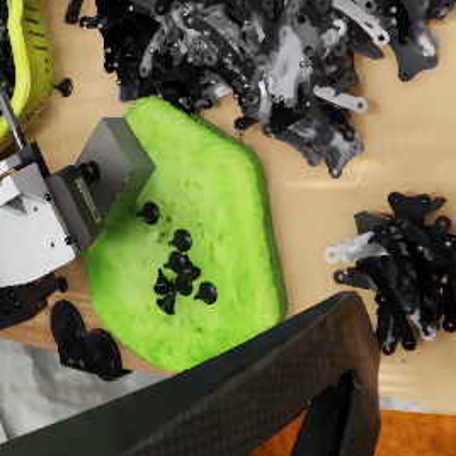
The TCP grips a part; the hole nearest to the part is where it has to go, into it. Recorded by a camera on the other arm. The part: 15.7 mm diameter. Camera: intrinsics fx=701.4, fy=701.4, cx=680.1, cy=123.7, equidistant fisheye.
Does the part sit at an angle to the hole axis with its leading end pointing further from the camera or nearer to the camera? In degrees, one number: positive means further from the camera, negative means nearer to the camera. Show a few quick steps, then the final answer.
Leading end at (87,173)
10 mm back along its center line: (79,177)
If it were straight, that would be at (77,174)
The difference has a component of 1.8 px nearer to the camera
At about 0.86 px/mm, that's 1.8 / 0.86 = 2.1 mm
Its tail end leans asin(2.1 / 10) = 12° that way, so its leading end points further from the camera
Final answer: 12
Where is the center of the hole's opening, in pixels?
(92,173)
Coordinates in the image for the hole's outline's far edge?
(84,173)
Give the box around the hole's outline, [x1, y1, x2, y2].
[84, 160, 100, 186]
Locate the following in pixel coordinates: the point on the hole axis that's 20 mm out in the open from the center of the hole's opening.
(71,174)
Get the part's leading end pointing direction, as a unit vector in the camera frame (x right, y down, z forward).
[-0.21, -0.22, 0.95]
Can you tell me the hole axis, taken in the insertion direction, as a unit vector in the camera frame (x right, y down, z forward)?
[0.01, 0.00, 1.00]
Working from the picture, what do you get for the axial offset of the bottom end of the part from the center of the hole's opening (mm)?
4.6
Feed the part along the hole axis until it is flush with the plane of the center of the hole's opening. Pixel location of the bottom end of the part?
(92,173)
